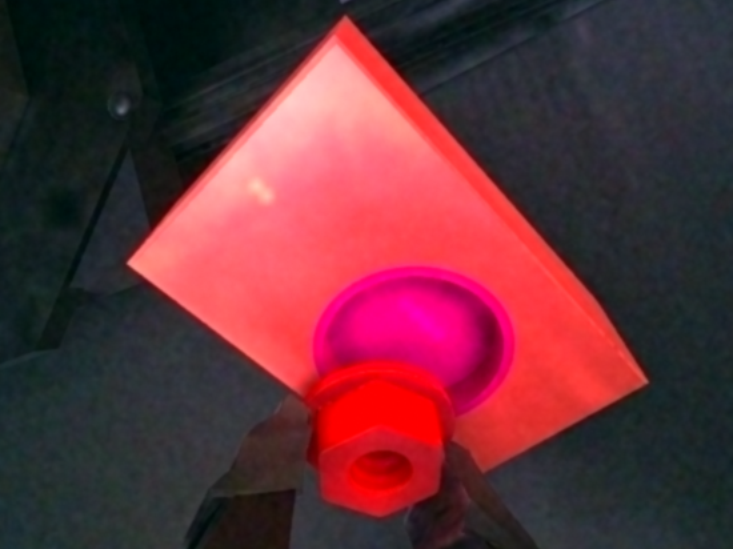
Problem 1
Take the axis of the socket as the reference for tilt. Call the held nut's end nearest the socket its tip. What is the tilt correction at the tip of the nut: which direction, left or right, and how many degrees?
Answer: Right, 5.8°
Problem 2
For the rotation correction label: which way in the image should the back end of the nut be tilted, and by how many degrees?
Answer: Left, 5.8°
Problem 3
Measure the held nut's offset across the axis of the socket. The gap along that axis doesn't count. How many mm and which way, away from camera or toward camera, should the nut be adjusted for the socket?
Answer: 14 mm toward the camera.
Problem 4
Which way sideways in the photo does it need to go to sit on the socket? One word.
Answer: right
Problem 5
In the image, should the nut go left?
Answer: No
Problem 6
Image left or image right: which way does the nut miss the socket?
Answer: Image left
